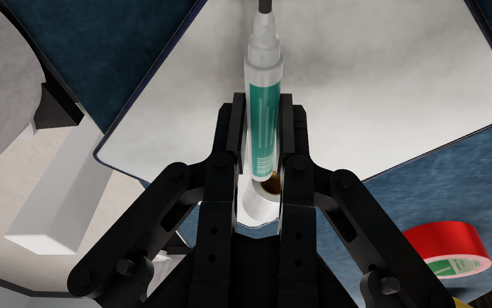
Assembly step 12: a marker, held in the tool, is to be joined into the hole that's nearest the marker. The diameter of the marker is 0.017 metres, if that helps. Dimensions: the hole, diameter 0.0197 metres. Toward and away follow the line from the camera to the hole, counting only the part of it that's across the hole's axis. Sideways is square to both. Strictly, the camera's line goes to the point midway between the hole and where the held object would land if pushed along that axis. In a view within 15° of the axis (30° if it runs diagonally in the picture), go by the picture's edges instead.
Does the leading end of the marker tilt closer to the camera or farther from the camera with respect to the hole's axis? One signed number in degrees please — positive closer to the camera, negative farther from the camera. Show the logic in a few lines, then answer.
Leading end at (260, 171)
50 mm back along its center line: (261, 131)
If it were straight, that would be at (282, 124)
The difference has a component of 13.2 px closer to the camera
At about 1.16 px/mm, that's 13.2 / 1.16 = 11.4 mm
Its tail end leans asin(11.4 / 50) = 13° that way, so its leading end points farther from the camera
=> -13

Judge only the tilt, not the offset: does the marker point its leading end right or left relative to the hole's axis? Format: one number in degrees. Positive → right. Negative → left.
10
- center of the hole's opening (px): (273, 182)
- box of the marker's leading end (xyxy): [249, 161, 272, 181]
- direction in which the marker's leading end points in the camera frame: [0.03, 0.51, 0.86]
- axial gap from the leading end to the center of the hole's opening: 7.1 mm
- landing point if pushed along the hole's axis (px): (258, 176)
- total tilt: 16 degrees
